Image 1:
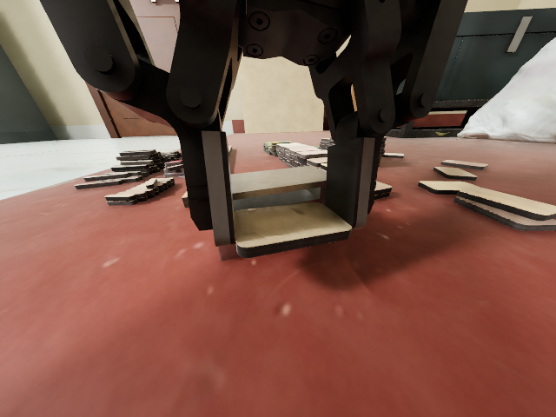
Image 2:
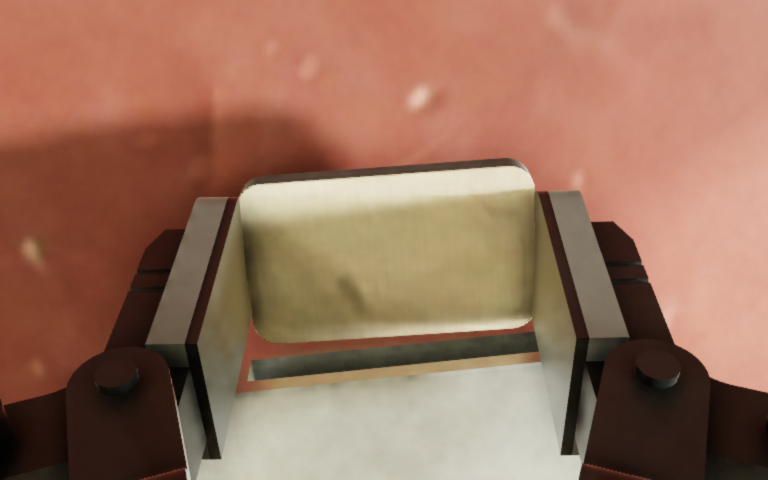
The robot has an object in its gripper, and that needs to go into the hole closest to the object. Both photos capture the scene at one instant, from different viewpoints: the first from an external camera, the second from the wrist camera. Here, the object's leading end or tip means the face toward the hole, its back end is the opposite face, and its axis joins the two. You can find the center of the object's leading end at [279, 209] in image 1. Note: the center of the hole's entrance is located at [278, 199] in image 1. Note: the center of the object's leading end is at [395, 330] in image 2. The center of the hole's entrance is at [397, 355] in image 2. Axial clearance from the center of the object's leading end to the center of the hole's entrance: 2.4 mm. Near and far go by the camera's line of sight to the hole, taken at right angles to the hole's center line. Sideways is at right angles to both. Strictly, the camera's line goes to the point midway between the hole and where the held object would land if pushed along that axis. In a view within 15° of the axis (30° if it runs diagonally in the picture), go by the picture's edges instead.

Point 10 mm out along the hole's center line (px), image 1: [284, 208]
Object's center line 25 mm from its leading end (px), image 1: [299, 237]
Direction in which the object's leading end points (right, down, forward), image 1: [-0.31, -0.43, 0.85]
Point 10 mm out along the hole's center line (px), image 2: [392, 301]
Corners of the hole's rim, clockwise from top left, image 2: [250, 360], [540, 330], [549, 350], [247, 381]
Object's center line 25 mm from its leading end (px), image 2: [384, 192]
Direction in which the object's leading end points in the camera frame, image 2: [0.08, 0.93, 0.37]
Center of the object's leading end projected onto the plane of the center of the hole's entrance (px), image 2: [396, 342]
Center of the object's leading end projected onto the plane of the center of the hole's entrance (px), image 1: [277, 207]
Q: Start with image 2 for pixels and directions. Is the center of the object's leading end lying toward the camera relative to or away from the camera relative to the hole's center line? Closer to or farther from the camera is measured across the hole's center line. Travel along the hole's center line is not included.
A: Away
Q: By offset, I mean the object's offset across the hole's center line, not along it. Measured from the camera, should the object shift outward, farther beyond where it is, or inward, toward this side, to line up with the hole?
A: Inward
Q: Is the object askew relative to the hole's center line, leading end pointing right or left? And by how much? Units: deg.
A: 0 deg
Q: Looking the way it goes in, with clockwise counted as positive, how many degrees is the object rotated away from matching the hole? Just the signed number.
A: +4
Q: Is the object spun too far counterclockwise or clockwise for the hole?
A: Clockwise
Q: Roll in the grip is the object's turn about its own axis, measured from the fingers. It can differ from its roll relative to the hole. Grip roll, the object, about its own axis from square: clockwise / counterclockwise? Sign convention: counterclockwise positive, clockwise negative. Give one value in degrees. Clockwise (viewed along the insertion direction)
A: 0
